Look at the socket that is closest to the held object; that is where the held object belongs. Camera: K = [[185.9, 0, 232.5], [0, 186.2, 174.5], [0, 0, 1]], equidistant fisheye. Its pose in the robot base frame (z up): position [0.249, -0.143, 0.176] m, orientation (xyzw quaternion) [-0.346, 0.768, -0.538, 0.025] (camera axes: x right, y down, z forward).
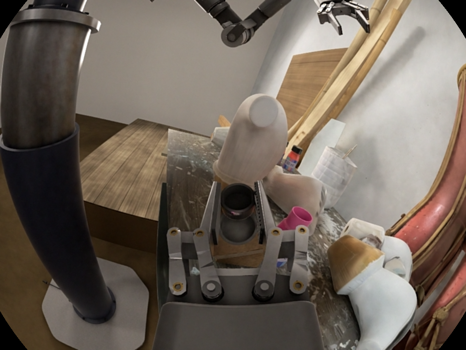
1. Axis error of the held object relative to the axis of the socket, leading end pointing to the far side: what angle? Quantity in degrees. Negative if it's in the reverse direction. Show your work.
If it were straight, the held object would be seen about 24° from end-on
It's seen about 31° from end-on
Its back end leans 31 - 24 = 7° to the far side, so its leading end points to the near side
So: -7
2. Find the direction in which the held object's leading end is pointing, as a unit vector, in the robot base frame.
[-0.05, -0.52, -0.85]
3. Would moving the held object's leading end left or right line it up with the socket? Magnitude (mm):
4.3 mm left
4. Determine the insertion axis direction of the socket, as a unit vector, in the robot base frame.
[0.00, -0.63, -0.77]
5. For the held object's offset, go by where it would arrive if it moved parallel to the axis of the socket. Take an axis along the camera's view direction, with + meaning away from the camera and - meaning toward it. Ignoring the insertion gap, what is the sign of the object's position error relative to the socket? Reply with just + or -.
+
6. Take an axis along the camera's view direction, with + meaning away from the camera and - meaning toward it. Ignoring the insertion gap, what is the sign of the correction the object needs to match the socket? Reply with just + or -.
-
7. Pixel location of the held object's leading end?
[238, 206]
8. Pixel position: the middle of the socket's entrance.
[237, 225]
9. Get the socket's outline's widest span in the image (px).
35
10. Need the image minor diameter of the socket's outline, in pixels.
33
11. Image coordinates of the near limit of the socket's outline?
[241, 242]
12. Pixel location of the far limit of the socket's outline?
[234, 209]
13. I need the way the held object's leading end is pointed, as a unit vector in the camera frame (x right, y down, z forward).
[0.04, 0.65, 0.76]
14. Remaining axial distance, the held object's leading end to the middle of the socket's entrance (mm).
Hard to tell from this far: roughly 3 to 24 mm. A closer look would help.
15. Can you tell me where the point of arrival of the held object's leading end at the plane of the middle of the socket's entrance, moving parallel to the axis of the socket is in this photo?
[238, 208]
